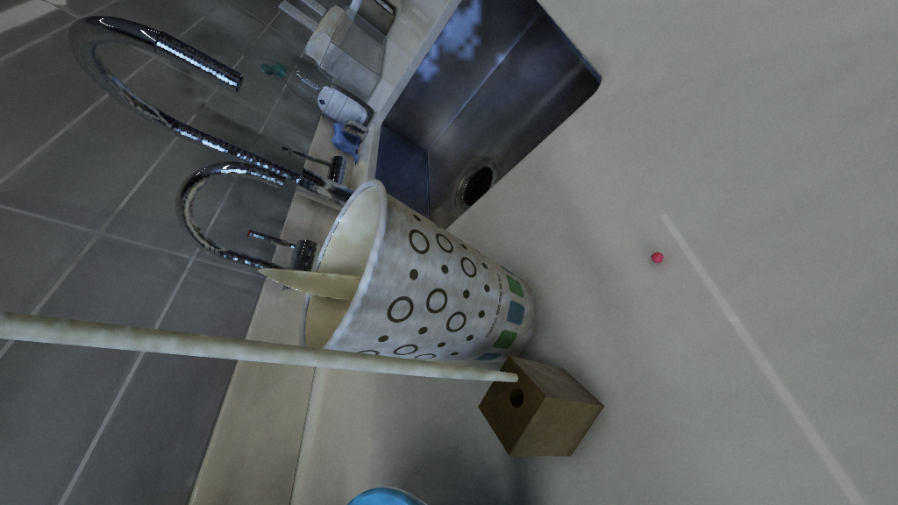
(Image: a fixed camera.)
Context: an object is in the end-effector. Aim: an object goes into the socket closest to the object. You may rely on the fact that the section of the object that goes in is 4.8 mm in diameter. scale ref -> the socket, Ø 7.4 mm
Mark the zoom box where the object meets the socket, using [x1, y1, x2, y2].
[460, 350, 560, 450]
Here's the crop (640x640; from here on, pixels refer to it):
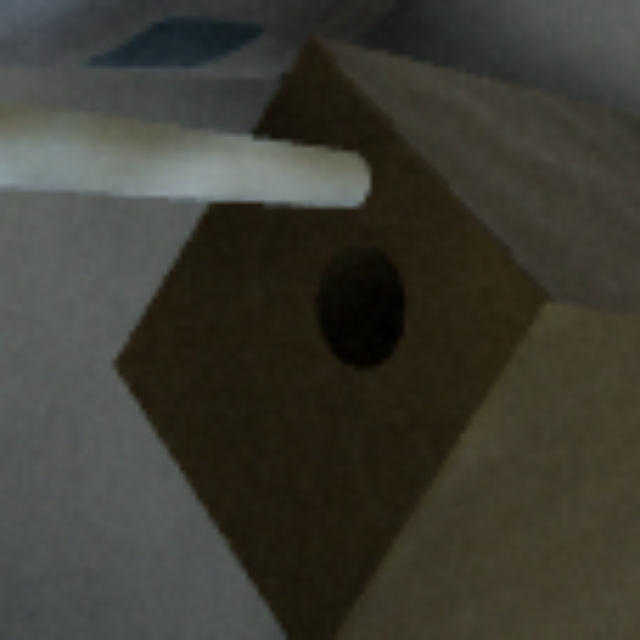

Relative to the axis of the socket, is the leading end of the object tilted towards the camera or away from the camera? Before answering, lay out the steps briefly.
If it were straight, the object would be seen about 41° from end-on
It's seen about 46° from end-on
Its back end leans 46 - 41 = 5° away from the camera, so its leading end points towards the camera
Final answer: Towards

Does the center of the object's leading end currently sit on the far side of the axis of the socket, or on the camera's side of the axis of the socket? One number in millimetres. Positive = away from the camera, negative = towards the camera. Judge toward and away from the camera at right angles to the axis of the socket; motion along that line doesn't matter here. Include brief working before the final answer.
Leading end at (356, 180), socket at (360, 305)
Gap along the axis ≈ 3.3 mm
Pushed straight in, it lands at (389, 186)
Its miss has a component of 21.4 px towards the camera
Scale that way ≈ 12.17 px/mm
Offset = 21.4 / 12.17 = 1.8 mm
Final answer: -1.8
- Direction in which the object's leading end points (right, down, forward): [0.84, 0.27, 0.47]
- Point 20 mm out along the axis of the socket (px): (134, 273)
